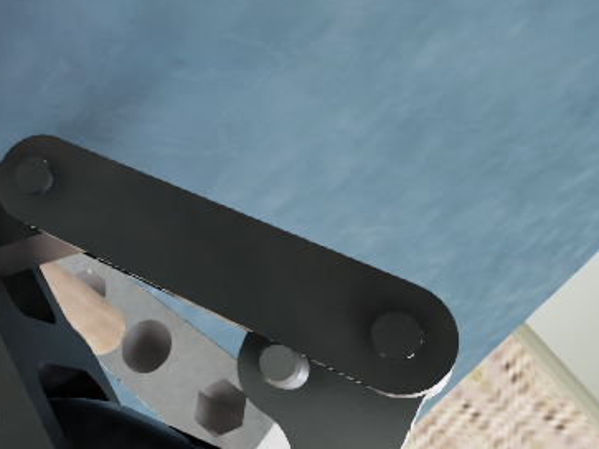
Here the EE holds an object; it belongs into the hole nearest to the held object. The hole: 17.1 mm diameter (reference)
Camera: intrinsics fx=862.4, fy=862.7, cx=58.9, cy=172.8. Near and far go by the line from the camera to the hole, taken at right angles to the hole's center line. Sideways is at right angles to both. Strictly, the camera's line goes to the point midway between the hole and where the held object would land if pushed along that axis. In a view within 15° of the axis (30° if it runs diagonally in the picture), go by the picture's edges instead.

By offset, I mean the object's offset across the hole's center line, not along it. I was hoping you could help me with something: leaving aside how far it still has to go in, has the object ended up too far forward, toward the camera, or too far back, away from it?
forward

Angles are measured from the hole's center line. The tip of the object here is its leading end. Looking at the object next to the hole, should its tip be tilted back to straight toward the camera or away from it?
Its tip should be tilted back toward the camera.

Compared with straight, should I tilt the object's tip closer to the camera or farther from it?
Closer to the camera.

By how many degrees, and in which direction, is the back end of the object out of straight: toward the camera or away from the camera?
4°, toward the camera

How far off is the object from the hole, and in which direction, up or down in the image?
3 mm down

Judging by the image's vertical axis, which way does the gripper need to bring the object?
Up

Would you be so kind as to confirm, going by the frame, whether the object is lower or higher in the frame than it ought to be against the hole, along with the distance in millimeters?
Lower, 3 mm
